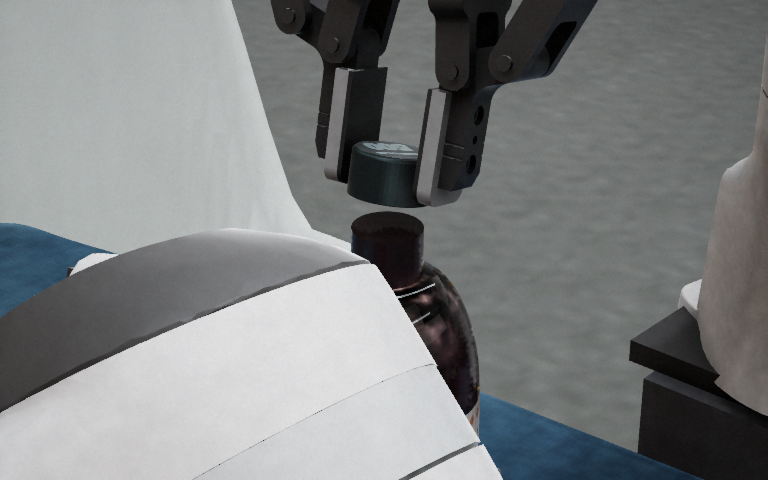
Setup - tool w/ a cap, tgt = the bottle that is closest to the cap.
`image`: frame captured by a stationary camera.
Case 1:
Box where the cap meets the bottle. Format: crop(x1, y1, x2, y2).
crop(290, 120, 460, 290)
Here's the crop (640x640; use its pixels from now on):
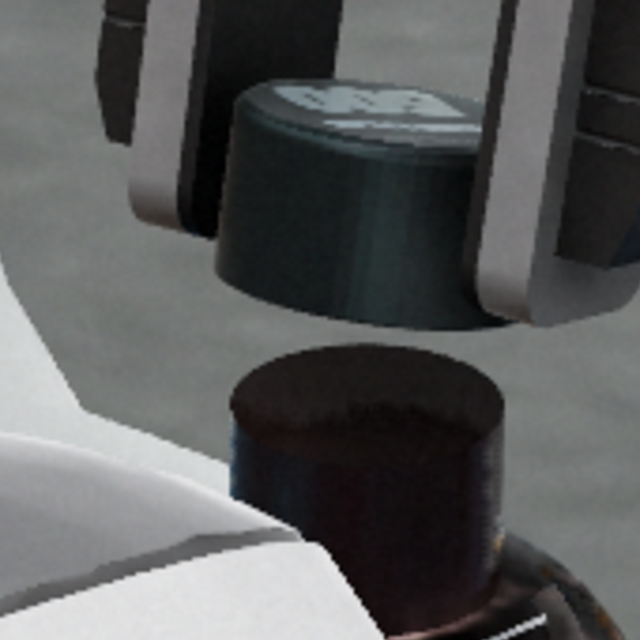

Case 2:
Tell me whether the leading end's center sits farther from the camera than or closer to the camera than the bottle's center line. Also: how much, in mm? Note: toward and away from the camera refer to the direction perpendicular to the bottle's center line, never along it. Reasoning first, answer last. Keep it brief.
Leading end at (372, 289), bottle at (367, 402)
Gap along the axis ≈ 10.7 mm
Pushed straight on, it lands at (371, 400)
Its miss has a component of 2.6 px farther from the camera
Scale that way ≈ 5.01 px/mm
Offset = 2.6 / 5.01 = 0.5 mm
Answer: 0.5 mm farther

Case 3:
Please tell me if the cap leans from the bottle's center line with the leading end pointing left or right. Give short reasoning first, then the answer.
Leading end at (372, 289)
10 mm back along its center line: (388, 177)
If it were straight, that would be at (374, 184)
The difference has a component of 13.9 px right
At about 11.6 px/mm, that's 13.9 / 11.6 = 1.2 mm
Its upper end leans asin(1.2 / 10) = 7° that way, so its leading end points left
Answer: Left

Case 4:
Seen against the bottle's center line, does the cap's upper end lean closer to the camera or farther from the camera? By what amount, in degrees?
12 deg farther

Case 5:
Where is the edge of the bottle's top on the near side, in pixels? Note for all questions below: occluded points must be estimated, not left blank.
(366, 464)

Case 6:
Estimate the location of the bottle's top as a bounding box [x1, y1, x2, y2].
[230, 343, 505, 463]

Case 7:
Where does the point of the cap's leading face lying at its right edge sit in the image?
(532, 310)

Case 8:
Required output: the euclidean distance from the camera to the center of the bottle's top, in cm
63.0 cm

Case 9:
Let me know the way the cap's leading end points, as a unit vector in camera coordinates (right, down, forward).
[-0.13, 0.96, 0.24]
